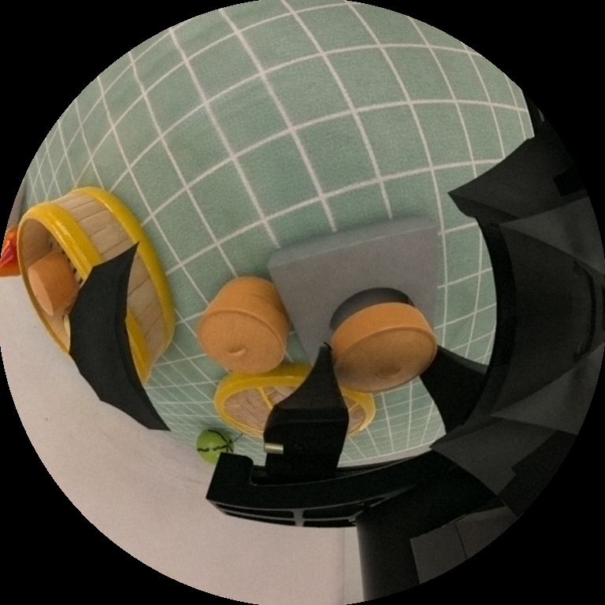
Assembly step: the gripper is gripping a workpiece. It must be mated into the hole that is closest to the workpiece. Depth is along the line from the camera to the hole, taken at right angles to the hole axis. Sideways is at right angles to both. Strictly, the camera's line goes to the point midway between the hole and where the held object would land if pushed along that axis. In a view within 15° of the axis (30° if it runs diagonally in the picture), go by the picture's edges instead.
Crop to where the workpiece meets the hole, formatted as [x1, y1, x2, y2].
[300, 250, 460, 410]
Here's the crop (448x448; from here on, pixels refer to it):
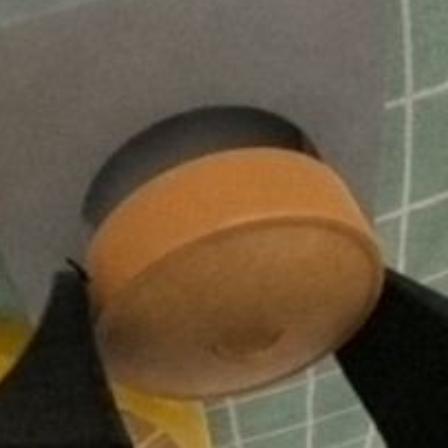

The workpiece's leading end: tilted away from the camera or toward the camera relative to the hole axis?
Toward

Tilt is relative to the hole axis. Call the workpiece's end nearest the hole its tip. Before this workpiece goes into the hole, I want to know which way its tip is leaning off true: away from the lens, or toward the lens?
Toward the lens

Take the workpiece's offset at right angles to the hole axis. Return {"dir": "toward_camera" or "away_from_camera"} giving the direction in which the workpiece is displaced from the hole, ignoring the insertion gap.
{"dir": "toward_camera"}

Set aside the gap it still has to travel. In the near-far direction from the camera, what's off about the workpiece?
It's too near the camera.
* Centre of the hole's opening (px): (207, 215)
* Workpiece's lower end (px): (224, 260)
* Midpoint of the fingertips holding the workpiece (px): (216, 297)
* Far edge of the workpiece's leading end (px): (245, 330)
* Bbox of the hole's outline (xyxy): [80, 104, 324, 299]
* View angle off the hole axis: 44 deg
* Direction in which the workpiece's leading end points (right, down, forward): [0.02, -0.61, 0.80]
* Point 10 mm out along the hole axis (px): (216, 244)
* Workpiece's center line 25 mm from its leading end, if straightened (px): (252, 353)
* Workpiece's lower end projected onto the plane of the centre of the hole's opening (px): (205, 204)
